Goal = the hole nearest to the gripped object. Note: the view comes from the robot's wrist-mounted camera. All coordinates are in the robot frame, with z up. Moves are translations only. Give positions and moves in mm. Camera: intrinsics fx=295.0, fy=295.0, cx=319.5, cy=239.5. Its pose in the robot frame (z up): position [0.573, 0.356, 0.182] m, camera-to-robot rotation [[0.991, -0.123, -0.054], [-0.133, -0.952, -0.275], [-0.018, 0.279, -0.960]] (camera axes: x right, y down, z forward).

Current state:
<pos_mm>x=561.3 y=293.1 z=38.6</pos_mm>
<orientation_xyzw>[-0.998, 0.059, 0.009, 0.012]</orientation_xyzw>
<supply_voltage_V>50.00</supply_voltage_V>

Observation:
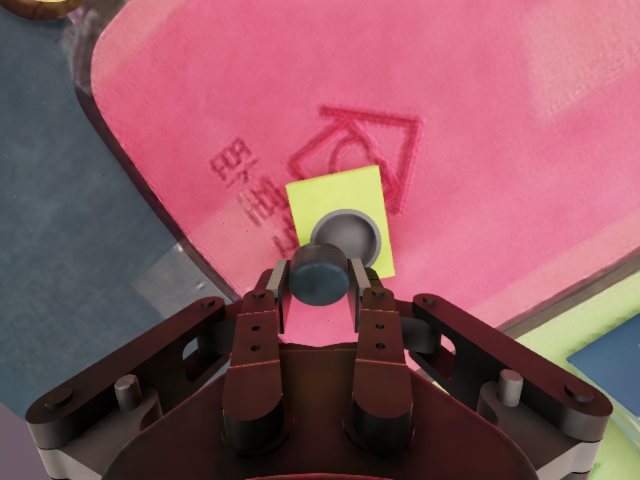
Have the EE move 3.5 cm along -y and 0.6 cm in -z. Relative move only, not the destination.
x=0.0 y=-35.0 z=-6.0
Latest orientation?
[-0.998, 0.059, 0.009, 0.012]
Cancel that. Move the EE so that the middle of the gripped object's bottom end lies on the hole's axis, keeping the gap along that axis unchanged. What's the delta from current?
x=16.1 y=6.6 z=0.0
